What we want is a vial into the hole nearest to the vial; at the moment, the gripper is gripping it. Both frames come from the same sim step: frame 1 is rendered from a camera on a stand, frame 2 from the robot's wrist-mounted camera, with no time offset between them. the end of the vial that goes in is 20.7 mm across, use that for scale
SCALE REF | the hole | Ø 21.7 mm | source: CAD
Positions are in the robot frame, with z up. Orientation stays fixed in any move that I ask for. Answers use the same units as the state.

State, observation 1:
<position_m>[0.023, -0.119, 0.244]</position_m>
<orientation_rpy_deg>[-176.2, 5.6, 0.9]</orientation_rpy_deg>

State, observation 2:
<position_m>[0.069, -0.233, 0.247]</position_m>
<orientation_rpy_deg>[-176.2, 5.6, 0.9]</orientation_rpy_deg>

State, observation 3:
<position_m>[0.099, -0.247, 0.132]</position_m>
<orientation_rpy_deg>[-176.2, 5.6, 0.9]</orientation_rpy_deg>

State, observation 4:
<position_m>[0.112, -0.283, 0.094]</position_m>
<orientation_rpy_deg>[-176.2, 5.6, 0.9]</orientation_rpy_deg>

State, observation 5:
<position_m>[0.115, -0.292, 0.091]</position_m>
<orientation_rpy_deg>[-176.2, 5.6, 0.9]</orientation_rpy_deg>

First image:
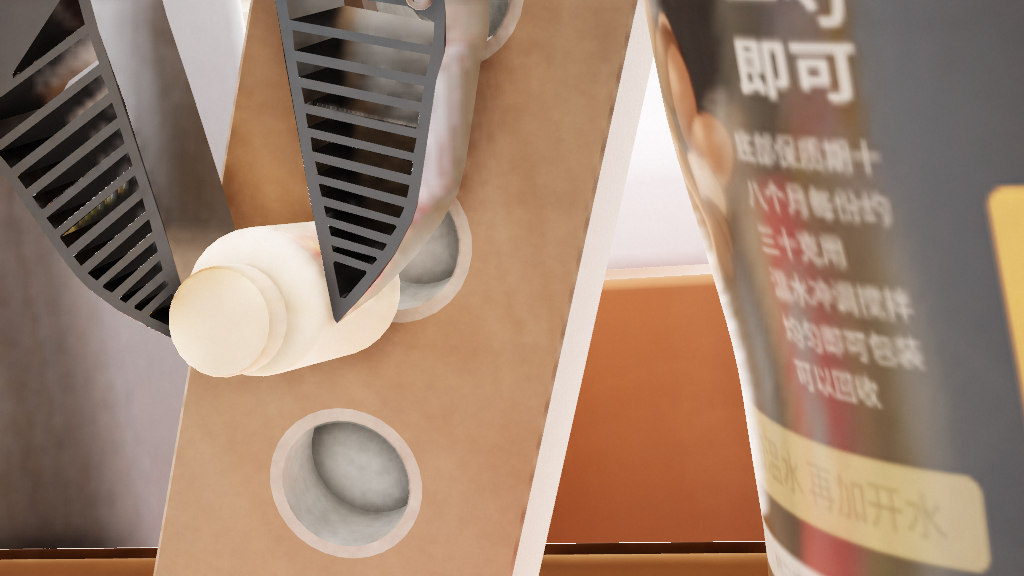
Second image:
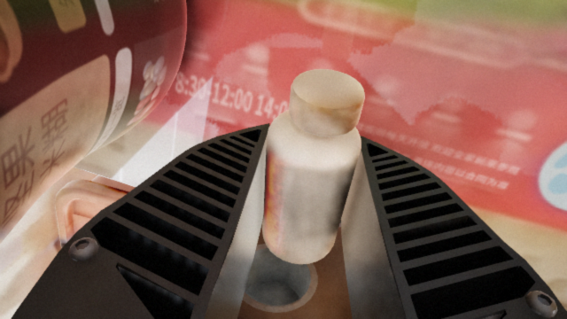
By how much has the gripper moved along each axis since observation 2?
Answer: [0.046, -0.059, -0.156]
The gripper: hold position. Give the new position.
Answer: [0.115, -0.292, 0.091]
